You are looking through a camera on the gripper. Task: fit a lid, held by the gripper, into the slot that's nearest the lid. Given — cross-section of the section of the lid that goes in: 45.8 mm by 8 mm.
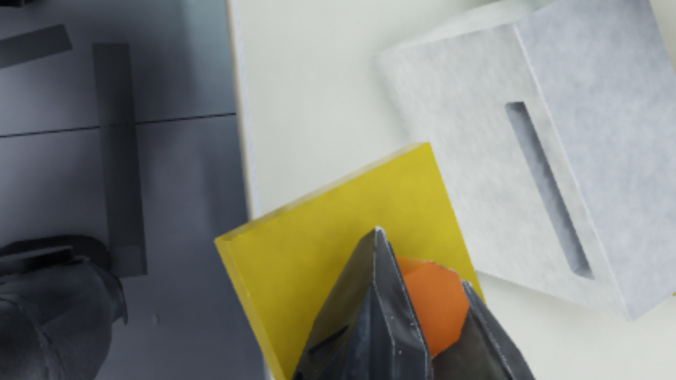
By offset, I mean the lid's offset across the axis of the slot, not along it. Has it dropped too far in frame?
No

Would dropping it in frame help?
Yes

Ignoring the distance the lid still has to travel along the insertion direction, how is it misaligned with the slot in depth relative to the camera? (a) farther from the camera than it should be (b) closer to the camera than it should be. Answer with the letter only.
b

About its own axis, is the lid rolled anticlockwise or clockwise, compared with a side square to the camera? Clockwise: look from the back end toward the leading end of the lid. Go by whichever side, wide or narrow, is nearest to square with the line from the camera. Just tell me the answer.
clockwise

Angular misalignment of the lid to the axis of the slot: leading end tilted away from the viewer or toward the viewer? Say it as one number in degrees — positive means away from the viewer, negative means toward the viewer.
11
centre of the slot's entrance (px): (549, 192)
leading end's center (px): (455, 243)
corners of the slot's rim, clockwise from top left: (502, 102), (523, 101), (595, 280), (572, 274)
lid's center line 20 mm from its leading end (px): (379, 287)
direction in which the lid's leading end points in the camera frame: [0.76, -0.41, 0.50]
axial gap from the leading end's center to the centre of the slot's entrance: 32.4 mm
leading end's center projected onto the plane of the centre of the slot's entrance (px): (572, 172)
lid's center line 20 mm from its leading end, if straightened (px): (374, 291)
